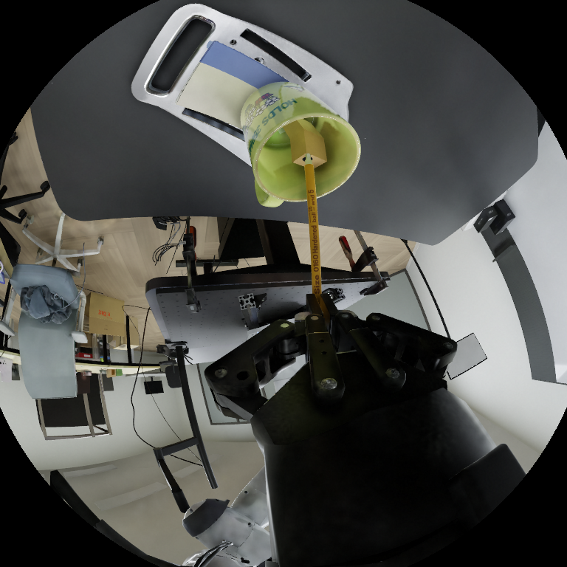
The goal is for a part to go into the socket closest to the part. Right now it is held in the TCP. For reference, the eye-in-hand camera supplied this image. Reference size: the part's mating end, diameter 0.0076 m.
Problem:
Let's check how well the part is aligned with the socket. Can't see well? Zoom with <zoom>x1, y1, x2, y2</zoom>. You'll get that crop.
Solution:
<zoom>250, 110, 350, 210</zoom>
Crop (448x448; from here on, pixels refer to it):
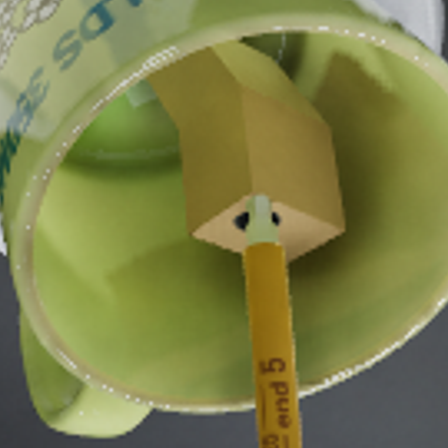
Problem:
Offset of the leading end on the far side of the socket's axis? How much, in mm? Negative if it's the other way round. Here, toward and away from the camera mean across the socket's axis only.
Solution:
-11.6
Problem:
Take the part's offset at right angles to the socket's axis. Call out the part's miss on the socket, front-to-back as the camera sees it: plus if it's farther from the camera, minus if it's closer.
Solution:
-11.6 mm
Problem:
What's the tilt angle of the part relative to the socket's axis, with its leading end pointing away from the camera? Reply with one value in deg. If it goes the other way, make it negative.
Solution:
-6
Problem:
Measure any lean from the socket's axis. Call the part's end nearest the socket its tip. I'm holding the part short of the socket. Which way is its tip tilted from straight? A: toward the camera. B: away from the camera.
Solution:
A
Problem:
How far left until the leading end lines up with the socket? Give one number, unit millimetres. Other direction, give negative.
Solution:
0.7
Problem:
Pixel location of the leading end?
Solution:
(258, 198)
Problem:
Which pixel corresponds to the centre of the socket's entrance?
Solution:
(257, 221)
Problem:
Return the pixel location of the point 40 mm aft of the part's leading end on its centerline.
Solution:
(276, 394)
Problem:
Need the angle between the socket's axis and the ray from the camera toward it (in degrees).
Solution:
58 degrees
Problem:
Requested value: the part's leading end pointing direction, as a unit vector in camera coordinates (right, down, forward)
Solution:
[-0.06, -0.99, -0.12]
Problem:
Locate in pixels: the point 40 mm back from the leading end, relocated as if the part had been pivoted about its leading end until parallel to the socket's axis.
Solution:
(277, 386)
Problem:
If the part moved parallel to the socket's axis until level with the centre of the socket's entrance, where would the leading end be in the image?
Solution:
(257, 190)
